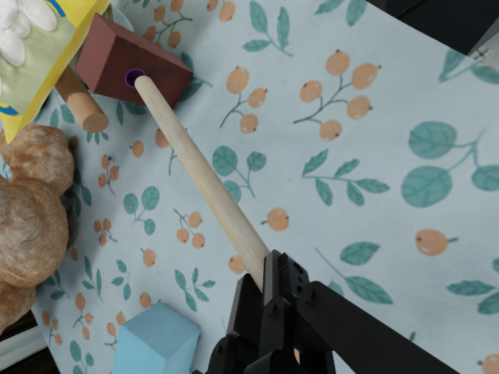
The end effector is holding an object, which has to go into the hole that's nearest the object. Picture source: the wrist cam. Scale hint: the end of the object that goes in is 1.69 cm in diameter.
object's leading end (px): x=143, y=83
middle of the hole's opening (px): x=135, y=78
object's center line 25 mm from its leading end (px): x=152, y=98
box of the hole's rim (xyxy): [126, 69, 144, 86]
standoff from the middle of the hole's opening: 19.1 mm
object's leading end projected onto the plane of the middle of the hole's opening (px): x=133, y=72
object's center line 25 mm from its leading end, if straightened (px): x=157, y=99

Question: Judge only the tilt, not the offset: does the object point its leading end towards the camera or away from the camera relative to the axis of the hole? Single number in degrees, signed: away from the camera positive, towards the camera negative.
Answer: 9.4

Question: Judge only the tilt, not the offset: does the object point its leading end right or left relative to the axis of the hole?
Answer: right

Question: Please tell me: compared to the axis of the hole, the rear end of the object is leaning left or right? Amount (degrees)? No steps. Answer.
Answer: left, 5.0 degrees

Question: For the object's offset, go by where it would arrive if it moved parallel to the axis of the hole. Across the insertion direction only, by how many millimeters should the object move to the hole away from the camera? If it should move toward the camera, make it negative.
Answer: +6.2 mm

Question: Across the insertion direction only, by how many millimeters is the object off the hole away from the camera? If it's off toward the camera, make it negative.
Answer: -6.2 mm
